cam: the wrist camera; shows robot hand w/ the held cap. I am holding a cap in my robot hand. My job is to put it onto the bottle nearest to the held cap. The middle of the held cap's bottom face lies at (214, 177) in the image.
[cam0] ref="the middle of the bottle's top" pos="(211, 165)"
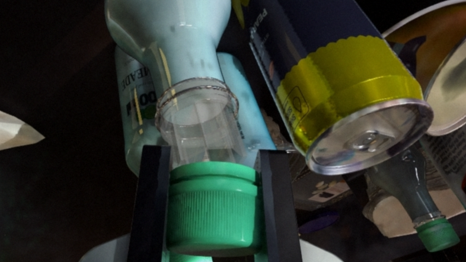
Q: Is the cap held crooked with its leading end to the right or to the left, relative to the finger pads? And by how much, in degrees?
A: 0 degrees

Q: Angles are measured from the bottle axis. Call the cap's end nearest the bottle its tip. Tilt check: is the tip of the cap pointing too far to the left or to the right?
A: right

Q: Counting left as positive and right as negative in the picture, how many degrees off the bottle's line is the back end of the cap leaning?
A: 15°

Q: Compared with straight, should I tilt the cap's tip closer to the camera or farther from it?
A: Farther from the camera.

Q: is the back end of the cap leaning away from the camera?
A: yes

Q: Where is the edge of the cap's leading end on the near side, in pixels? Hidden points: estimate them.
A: (208, 161)

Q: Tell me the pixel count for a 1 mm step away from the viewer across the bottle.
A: 1.7

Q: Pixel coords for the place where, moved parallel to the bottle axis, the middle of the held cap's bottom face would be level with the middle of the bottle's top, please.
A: (210, 165)

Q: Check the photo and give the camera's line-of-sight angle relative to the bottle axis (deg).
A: 62

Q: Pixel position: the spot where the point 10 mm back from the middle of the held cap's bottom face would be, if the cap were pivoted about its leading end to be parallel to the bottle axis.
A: (223, 211)

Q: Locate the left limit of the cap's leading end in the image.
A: (169, 178)

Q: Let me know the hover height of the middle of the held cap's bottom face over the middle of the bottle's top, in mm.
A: 4

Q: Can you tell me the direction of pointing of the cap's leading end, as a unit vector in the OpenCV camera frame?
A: [0.03, -0.89, 0.46]

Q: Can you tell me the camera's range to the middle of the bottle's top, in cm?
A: 10.2 cm

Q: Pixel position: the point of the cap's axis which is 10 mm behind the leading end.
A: (213, 214)

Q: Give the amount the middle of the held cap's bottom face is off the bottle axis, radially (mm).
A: 0
